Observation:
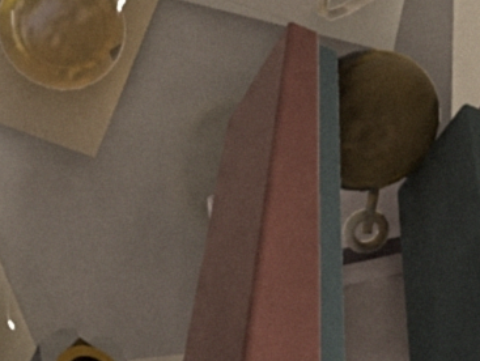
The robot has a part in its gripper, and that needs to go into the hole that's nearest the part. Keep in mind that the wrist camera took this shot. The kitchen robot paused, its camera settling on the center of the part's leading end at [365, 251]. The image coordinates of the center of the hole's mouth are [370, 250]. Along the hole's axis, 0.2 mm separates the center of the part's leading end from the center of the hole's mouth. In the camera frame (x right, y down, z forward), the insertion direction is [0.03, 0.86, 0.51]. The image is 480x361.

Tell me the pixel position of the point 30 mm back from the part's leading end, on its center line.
[368, 60]
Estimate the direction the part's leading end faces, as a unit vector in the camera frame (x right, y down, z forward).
[0.01, 0.92, 0.40]
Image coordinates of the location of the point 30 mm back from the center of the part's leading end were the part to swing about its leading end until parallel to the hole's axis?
[364, 71]
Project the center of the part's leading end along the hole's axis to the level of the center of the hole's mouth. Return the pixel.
[365, 252]
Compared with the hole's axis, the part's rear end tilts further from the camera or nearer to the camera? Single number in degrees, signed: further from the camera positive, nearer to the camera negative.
7
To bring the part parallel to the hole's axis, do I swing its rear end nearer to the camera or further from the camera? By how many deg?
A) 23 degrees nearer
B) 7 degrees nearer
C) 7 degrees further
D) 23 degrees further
B
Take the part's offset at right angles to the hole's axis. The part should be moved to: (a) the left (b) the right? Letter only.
b
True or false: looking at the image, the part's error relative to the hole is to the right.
False
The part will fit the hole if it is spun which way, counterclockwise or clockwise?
counterclockwise
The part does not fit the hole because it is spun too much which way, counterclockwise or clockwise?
clockwise
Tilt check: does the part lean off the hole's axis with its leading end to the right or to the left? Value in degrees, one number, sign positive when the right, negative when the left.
-1
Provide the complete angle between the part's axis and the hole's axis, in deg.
7 degrees
